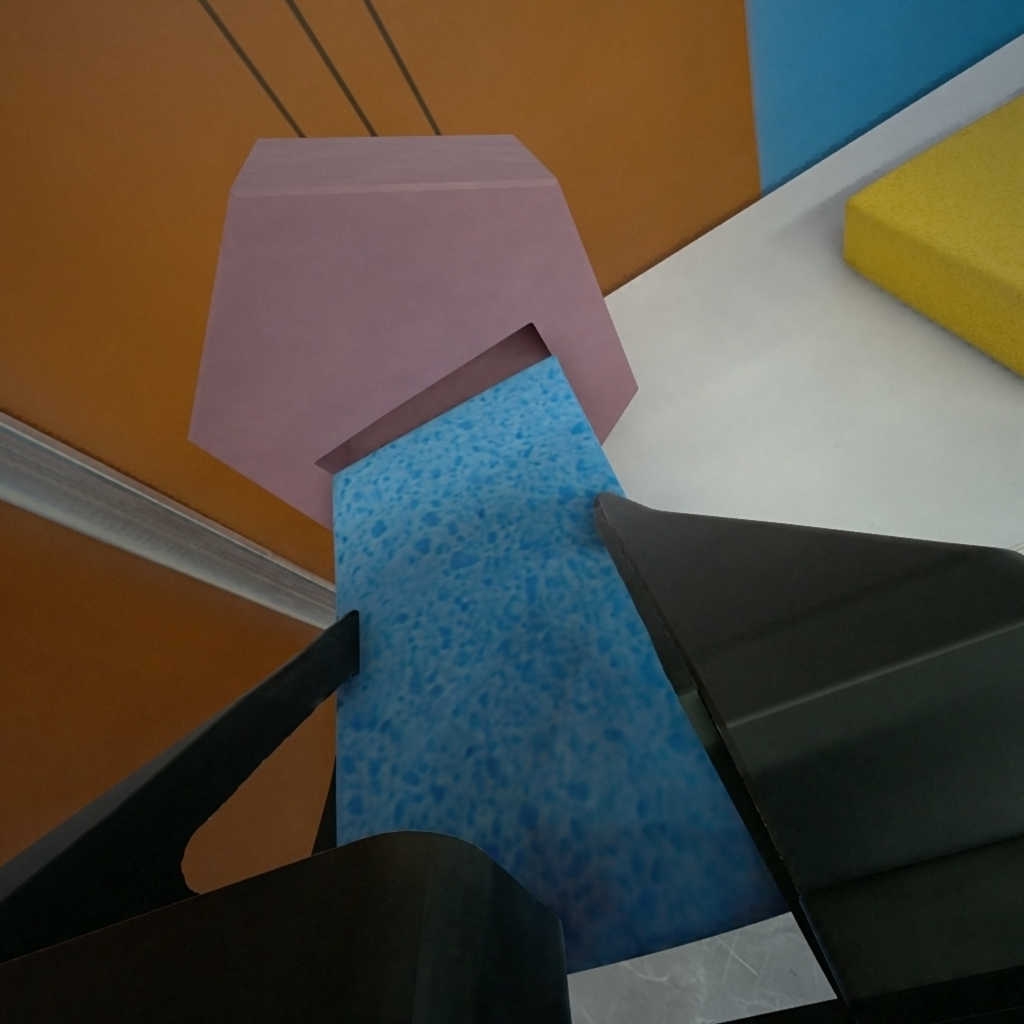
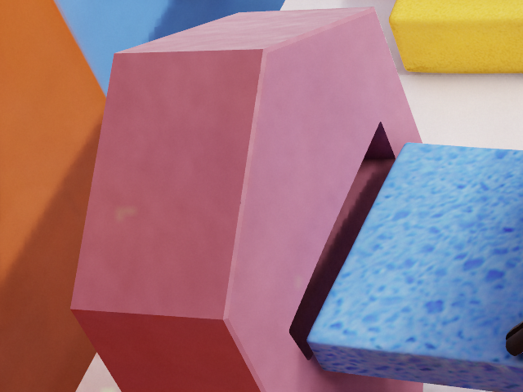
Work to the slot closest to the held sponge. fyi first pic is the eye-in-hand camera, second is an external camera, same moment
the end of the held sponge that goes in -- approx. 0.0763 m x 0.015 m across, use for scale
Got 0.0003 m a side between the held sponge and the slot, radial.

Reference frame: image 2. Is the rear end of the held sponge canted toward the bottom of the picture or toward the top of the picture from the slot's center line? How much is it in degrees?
3° down
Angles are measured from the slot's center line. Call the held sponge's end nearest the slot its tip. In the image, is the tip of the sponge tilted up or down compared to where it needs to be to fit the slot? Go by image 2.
up
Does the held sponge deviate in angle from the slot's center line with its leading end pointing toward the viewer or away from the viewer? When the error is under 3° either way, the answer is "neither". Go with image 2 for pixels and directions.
neither
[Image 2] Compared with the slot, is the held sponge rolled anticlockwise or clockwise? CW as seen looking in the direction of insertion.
Clockwise
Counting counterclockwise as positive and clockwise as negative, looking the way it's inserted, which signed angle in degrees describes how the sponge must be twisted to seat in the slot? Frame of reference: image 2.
2°
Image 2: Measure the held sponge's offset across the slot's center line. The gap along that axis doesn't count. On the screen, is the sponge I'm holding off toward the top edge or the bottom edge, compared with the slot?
bottom
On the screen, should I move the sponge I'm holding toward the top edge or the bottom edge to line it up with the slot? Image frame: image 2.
top
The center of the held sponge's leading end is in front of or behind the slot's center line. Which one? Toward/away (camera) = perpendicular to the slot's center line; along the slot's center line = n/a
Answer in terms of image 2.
Behind
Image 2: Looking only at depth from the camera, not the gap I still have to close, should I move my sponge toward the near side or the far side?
Toward the near side.
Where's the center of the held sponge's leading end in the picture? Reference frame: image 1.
(447, 430)
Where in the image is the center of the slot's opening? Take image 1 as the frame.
(431, 413)
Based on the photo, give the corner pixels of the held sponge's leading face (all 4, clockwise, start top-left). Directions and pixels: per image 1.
(332, 472), (551, 350), (568, 387), (363, 496)
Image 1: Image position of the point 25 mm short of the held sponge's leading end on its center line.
(461, 492)
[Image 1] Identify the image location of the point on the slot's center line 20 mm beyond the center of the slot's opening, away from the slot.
(439, 458)
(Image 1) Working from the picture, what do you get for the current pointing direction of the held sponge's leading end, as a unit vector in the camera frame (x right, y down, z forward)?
[-0.23, -0.77, 0.60]
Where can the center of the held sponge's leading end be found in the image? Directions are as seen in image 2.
(360, 253)
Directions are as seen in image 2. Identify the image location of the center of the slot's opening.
(345, 238)
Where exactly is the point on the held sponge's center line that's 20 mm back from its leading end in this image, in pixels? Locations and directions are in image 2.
(430, 259)
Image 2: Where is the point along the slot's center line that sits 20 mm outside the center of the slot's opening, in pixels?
(415, 240)
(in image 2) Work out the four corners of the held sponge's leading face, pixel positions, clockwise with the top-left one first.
(400, 141), (410, 179), (318, 374), (304, 336)
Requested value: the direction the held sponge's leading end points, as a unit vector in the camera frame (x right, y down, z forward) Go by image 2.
[-0.89, -0.07, 0.46]
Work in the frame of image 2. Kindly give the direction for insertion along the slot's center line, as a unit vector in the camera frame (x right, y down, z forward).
[-0.88, -0.02, 0.48]
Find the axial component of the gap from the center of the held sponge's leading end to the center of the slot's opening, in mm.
2.1
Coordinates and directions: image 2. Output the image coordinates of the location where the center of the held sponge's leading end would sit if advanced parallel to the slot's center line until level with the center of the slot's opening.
(353, 252)
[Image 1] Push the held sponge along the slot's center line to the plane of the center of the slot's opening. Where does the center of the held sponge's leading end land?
(446, 426)
